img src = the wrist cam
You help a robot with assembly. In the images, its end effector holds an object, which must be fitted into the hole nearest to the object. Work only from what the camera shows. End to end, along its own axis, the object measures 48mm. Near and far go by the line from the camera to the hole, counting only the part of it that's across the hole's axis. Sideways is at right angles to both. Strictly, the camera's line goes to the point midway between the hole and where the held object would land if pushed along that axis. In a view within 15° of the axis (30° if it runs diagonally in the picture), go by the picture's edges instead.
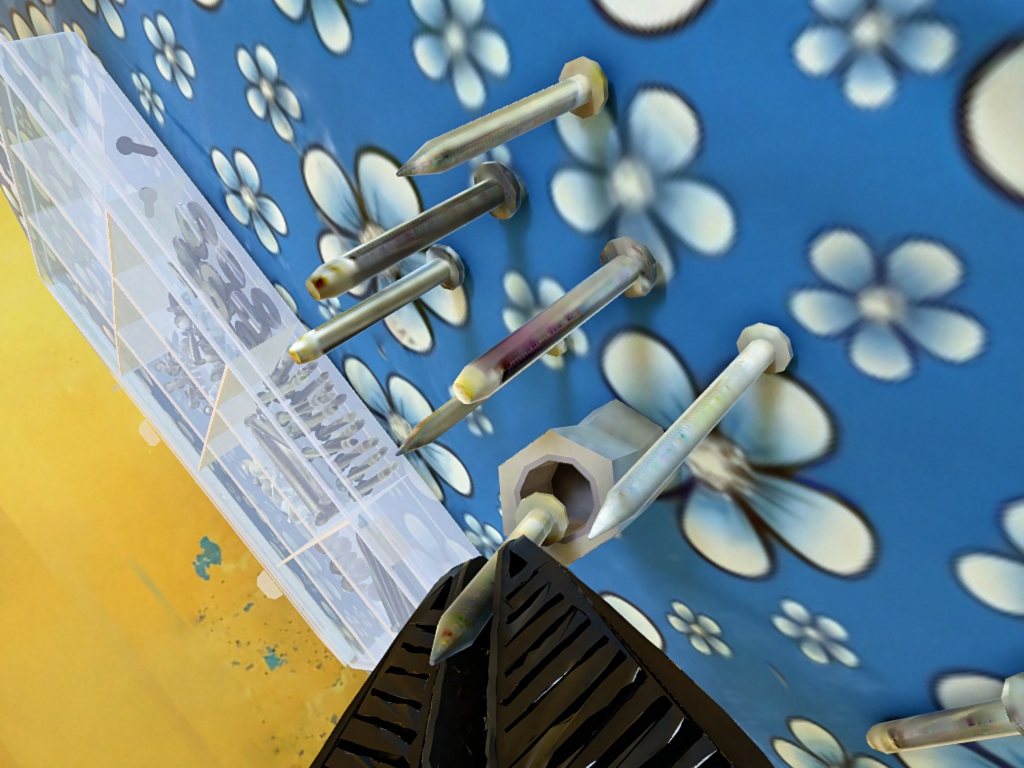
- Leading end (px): (544, 515)
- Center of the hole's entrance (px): (556, 498)
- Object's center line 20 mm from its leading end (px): (511, 559)
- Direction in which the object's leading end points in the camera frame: [0.29, -0.13, 0.95]
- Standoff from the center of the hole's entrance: 1.3 mm
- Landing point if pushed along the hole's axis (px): (547, 514)
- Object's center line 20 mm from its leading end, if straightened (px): (501, 537)

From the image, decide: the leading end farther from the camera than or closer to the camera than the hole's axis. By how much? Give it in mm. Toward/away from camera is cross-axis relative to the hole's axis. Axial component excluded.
2.7 mm farther

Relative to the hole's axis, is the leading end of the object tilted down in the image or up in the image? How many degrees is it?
9.6 degrees up
